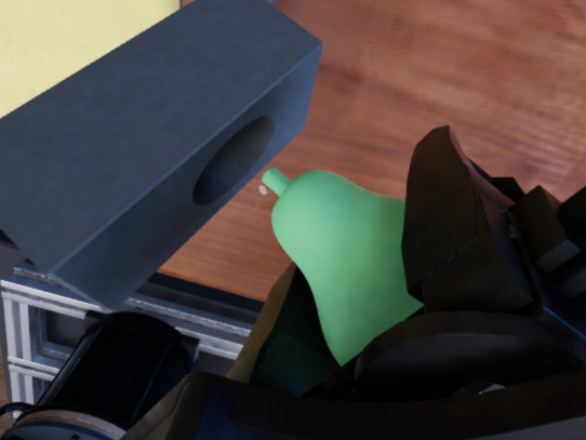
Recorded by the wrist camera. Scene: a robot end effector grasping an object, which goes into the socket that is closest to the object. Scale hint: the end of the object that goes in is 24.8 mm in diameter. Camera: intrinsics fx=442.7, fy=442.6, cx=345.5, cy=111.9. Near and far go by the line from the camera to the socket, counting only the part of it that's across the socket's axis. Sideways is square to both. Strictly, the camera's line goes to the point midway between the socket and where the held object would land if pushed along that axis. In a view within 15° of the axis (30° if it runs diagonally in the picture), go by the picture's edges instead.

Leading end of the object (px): (266, 172)
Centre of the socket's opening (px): (236, 160)
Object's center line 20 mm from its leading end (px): (331, 227)
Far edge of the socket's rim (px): (249, 170)
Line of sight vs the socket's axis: 72°

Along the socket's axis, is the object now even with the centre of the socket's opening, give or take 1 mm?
No
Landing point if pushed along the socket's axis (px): (242, 153)
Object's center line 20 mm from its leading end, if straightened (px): (331, 227)

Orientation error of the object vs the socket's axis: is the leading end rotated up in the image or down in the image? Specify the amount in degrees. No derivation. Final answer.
0°

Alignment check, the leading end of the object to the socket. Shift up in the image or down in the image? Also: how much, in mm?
2.4 mm down

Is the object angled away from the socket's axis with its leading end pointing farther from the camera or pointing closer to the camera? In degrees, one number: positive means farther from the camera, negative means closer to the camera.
-1
